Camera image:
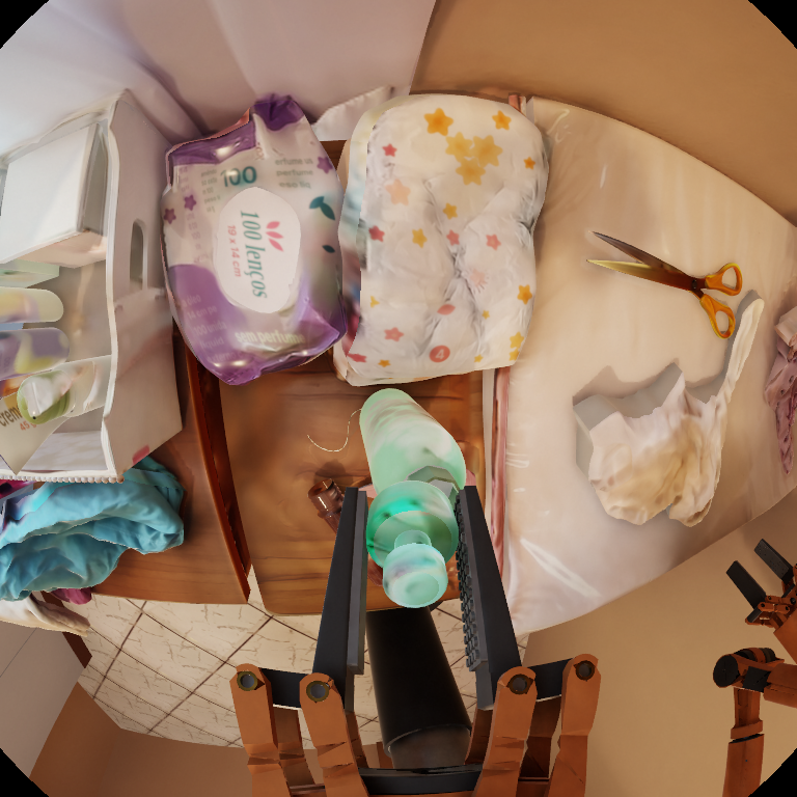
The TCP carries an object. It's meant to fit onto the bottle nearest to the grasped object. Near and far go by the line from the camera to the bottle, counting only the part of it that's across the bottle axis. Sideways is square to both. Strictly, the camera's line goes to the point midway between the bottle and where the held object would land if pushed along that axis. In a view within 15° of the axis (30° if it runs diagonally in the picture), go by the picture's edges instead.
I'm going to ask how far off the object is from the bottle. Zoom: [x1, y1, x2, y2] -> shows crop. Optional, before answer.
[280, 360, 540, 620]
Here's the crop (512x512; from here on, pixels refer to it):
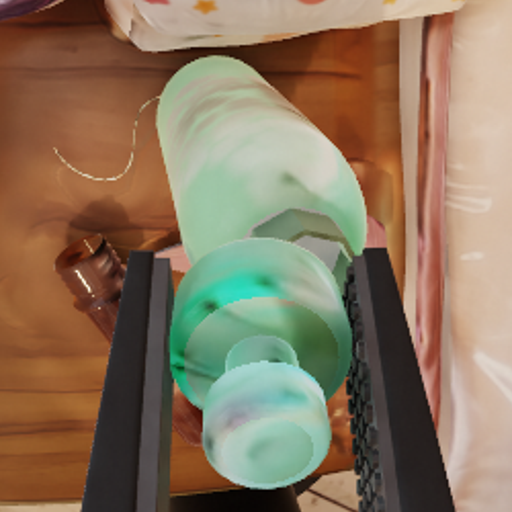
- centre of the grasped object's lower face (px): [257, 311]
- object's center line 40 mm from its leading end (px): [267, 443]
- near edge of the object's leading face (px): [223, 243]
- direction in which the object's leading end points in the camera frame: [-0.01, -0.21, 0.98]
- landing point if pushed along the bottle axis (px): [236, 256]
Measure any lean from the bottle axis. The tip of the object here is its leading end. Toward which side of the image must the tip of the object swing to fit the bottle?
Left
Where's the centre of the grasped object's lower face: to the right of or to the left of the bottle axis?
left
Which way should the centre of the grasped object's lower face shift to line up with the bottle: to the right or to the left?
right
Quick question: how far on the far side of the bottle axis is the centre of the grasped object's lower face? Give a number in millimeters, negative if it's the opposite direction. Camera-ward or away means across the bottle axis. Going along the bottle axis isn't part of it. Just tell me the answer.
-14.7
